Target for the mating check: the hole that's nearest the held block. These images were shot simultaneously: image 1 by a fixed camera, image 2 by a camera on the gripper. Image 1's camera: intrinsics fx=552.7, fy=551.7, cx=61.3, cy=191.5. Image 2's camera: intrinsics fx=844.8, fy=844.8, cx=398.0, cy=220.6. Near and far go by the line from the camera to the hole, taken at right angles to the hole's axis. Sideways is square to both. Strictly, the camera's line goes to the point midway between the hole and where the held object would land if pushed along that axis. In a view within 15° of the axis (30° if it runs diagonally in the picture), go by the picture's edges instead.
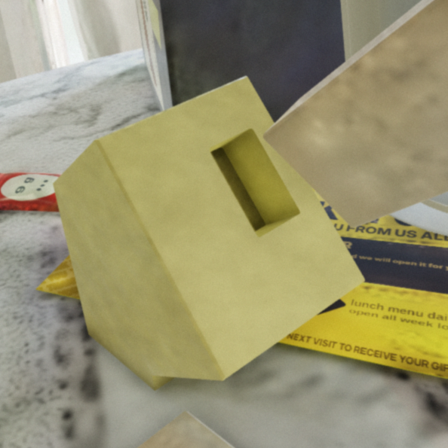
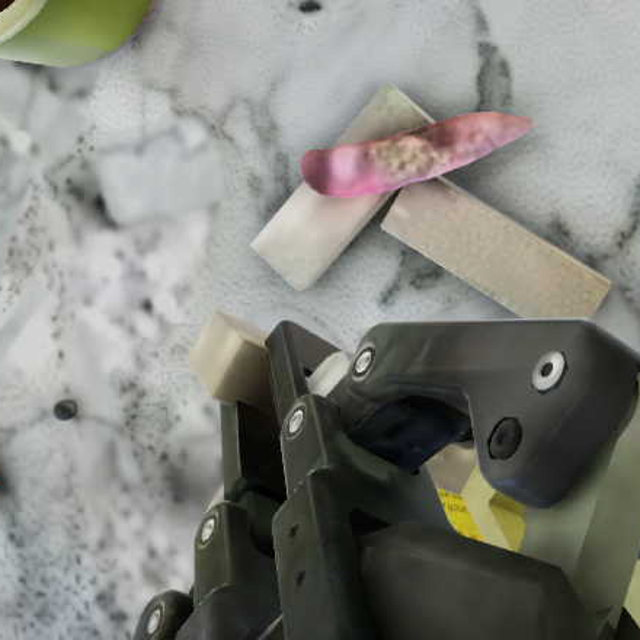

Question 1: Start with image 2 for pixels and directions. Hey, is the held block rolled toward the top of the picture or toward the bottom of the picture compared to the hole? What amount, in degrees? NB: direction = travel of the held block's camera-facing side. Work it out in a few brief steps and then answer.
Across its leading end, its midline runs from [436, 476] to [462, 428]
Matched to the hole, that would run from [433, 472] to [465, 432]
So it's rolled about 14° toward the top of the picture
So: 14 degrees up

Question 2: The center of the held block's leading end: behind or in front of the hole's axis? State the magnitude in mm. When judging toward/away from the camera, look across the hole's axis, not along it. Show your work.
Image 2: leading end at [449, 452], hole at [517, 512]
Image 1: leading end at [324, 161], hole at [255, 181]
Let g be the gap along the axis, d the offset away from image 2's camera, and s the offset downward in image 2
s ≈ -8.1 mm
In image 2 it looks 22.0 mm out along the axis: 0.77 g + 0.63 d + 0.01 s = 22.0
In image 1 it looks 2.3 mm across the axis (down is positive): 0.87 d - 0.49 s = 2.3
Solving: g = 30.2 mm, d = -1.9 mm
So: 1.9 mm in front

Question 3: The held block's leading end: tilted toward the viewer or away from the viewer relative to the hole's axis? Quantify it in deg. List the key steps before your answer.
Leading end at [449, 452]
50 mm back along its center line: [302, 389]
If it were straight, that would be at [293, 386]
The difference has a component of 7.9 px toward the viewer
At about 1.61 px/mm, that's 7.9 / 1.61 = 4.9 mm
Its rear end leans asin(4.9 / 50) = 6° that way, so its leading end points away from the viewer
So: 6 degrees away
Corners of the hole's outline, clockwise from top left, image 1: [208, 148], [252, 127], [301, 213], [258, 238]
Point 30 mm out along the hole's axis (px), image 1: [345, 138]
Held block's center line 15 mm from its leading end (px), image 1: [381, 127]
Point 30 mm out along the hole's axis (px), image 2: [436, 479]
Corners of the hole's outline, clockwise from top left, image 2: [516, 464], [551, 522], [519, 564], [487, 503]
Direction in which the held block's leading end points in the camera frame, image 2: [0.75, 0.44, 0.50]
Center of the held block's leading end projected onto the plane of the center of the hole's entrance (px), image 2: [531, 486]
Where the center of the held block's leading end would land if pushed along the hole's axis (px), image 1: [235, 200]
